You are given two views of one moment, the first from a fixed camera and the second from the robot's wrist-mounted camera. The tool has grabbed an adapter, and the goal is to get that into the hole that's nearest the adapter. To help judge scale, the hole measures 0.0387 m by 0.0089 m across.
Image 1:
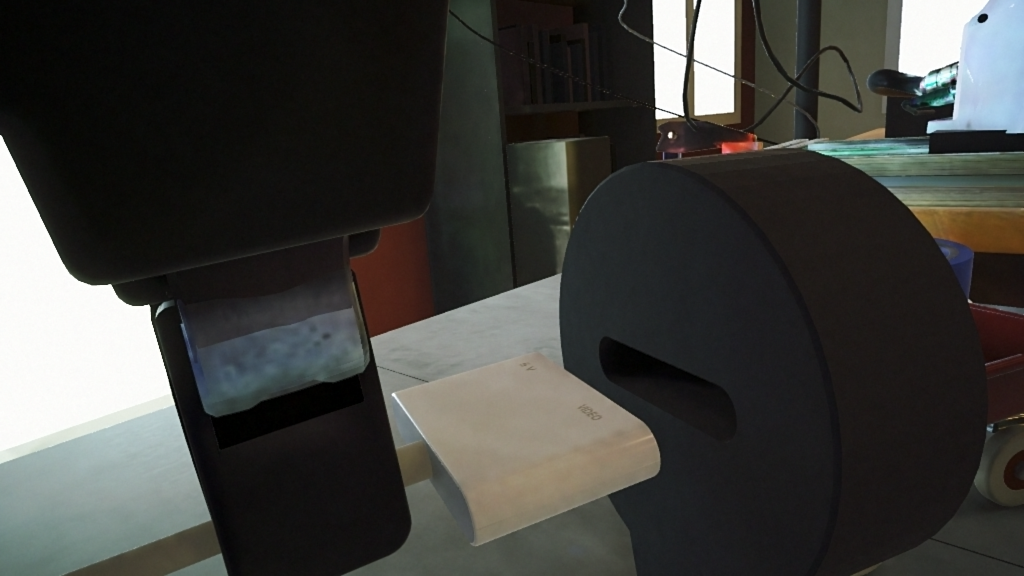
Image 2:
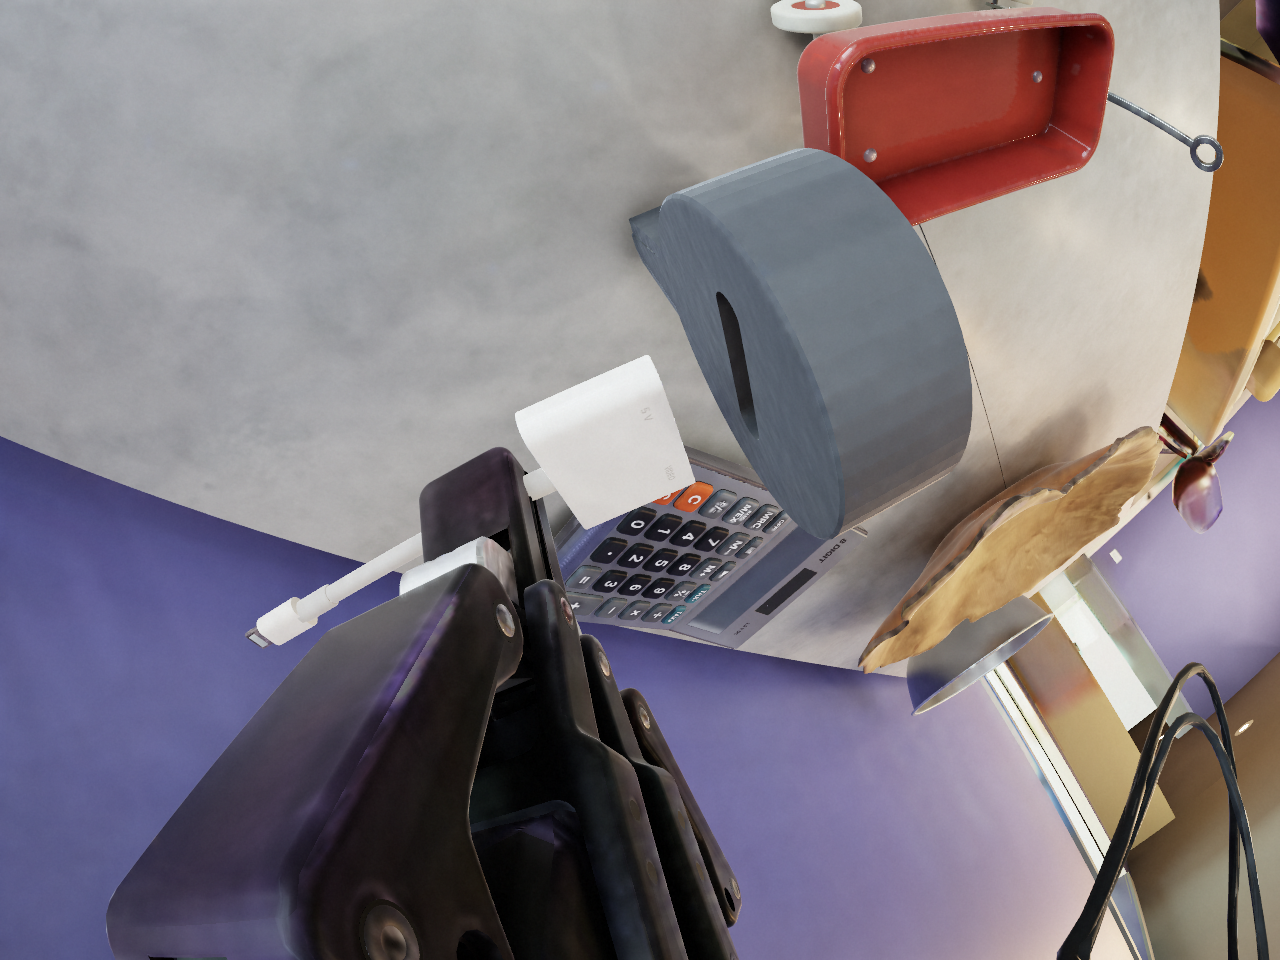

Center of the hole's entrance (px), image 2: [739, 372]
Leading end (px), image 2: [674, 424]
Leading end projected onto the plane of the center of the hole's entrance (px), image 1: [672, 383]
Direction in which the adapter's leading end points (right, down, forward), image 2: [0.92, -0.40, -0.03]
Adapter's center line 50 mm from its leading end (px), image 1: [246, 518]
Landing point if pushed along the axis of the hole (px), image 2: [745, 390]
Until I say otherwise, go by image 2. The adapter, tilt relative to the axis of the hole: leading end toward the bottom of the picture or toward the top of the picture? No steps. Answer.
Down
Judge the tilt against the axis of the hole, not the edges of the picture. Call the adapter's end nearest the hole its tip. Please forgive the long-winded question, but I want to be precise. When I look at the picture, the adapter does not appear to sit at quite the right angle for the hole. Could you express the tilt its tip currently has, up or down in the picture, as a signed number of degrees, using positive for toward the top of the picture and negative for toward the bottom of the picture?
-2°
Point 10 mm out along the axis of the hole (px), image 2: [694, 393]
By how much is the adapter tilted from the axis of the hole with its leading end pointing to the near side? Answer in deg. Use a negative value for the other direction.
3
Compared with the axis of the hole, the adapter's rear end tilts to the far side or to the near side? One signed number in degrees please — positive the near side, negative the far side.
-3
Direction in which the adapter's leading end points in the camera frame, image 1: [0.90, -0.22, 0.36]
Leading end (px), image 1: [586, 405]
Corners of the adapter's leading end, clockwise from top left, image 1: [531, 346], [658, 430], [662, 485], [536, 387]
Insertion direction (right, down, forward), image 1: [0.92, -0.16, 0.37]
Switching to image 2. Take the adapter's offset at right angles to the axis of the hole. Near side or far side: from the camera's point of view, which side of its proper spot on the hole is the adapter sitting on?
Far side
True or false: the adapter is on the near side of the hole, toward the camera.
False
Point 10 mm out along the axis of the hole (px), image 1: [605, 395]
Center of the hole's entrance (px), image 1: [657, 382]
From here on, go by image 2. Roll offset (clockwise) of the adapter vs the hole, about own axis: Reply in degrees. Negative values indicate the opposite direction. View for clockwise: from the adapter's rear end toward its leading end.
3
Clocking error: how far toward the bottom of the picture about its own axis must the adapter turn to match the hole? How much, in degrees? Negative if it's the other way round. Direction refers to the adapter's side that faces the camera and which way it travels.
-3
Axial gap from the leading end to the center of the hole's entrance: 15.9 mm
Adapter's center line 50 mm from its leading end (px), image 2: [448, 523]
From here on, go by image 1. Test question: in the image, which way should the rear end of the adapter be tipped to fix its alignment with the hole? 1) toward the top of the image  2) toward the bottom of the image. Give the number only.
1
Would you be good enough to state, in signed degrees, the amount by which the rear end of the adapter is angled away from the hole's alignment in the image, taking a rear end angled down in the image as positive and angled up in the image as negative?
+4°
